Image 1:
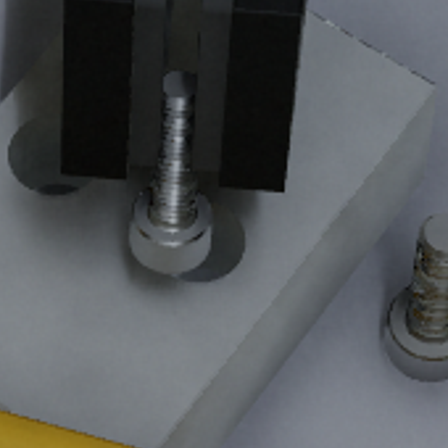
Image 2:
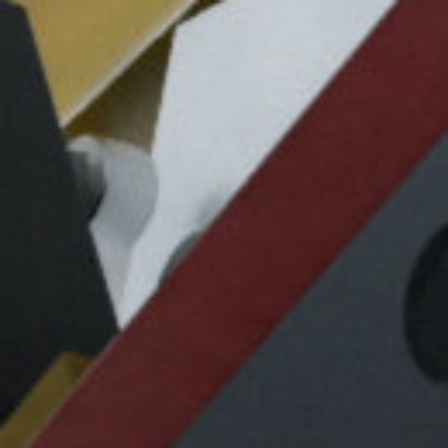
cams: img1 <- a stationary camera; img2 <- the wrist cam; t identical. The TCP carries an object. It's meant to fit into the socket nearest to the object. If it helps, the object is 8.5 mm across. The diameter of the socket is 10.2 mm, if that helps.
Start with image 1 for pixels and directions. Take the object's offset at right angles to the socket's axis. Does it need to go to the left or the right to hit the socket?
right
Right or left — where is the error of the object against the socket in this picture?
Left
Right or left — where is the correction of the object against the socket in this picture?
Right
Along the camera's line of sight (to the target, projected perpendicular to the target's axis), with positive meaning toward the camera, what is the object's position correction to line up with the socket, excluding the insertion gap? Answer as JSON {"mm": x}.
{"mm": -4}
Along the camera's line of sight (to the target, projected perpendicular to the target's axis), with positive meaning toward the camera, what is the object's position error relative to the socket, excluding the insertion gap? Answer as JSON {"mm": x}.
{"mm": 4}
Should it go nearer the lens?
No
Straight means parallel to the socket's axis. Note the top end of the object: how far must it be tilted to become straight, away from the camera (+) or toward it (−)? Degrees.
-9.0°
